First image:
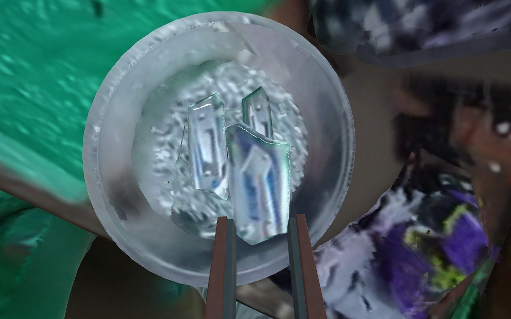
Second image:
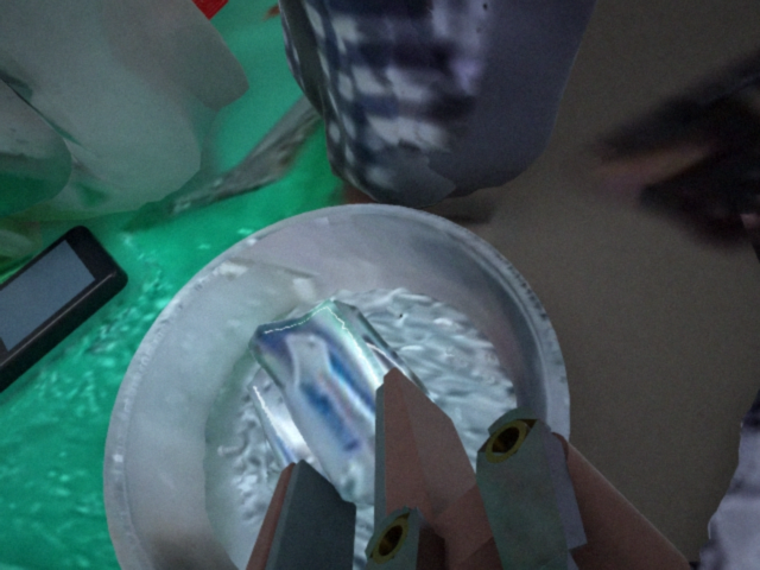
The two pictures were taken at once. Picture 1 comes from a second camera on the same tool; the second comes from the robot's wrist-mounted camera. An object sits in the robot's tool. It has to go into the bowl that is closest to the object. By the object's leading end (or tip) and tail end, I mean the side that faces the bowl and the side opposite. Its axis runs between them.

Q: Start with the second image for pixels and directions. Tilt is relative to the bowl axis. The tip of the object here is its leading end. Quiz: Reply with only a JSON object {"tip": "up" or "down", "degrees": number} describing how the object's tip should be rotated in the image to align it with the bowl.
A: {"tip": "down", "degrees": 9}

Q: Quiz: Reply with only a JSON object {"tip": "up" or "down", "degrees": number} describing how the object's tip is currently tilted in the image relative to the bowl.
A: {"tip": "up", "degrees": 9}

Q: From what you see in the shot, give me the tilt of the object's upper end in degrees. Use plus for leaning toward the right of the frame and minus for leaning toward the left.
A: -14°

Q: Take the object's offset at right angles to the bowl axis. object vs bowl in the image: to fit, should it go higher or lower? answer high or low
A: high

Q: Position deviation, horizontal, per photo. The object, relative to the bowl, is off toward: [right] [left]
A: Right

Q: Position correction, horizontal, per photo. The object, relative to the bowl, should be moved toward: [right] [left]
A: Left
